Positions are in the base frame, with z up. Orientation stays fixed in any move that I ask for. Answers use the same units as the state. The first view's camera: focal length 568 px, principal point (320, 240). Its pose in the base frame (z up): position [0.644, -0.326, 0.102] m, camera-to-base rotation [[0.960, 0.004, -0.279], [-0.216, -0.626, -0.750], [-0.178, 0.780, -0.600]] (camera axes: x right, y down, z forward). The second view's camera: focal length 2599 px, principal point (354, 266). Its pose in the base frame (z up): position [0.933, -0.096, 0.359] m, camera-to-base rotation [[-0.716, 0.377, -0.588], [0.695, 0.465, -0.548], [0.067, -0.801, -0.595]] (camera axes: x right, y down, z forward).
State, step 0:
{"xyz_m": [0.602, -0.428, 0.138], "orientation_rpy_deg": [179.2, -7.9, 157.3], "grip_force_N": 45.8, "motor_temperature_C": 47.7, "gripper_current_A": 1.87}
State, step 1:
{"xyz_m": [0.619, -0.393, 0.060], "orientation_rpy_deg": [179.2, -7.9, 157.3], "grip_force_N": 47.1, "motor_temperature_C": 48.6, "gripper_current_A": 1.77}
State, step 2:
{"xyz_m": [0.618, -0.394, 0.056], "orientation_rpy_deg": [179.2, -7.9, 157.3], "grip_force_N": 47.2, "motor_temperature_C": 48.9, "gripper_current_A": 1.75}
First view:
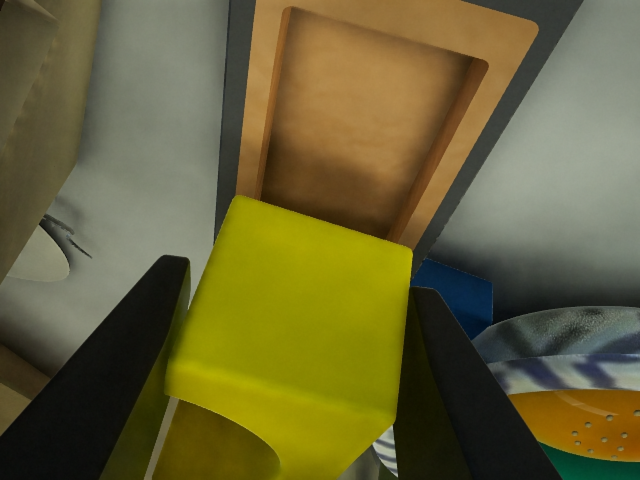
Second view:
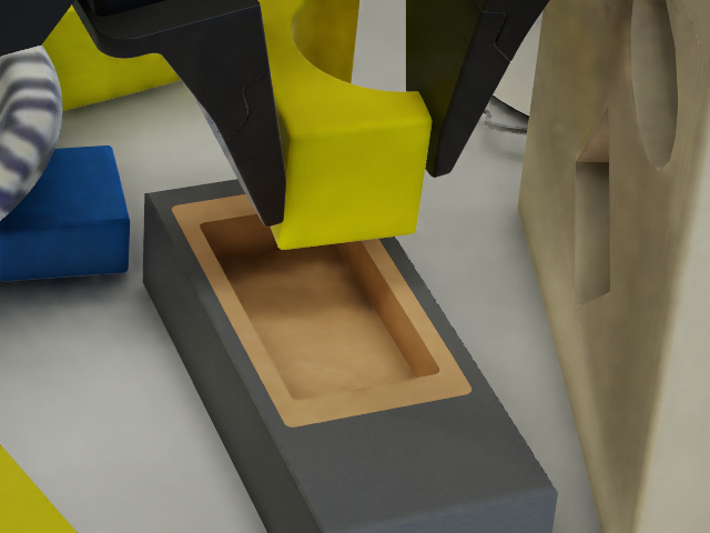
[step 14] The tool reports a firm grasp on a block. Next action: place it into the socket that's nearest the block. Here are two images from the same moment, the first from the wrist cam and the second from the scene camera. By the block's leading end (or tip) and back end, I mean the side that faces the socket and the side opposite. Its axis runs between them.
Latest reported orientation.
[179.2, -7.9, 157.3]

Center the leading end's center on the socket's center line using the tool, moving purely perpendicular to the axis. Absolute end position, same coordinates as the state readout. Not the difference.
[0.629, -0.379, 0.056]

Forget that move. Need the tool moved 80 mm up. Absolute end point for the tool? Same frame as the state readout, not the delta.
[0.618, -0.394, 0.136]

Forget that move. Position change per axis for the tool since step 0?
[0.016, 0.034, -0.082]
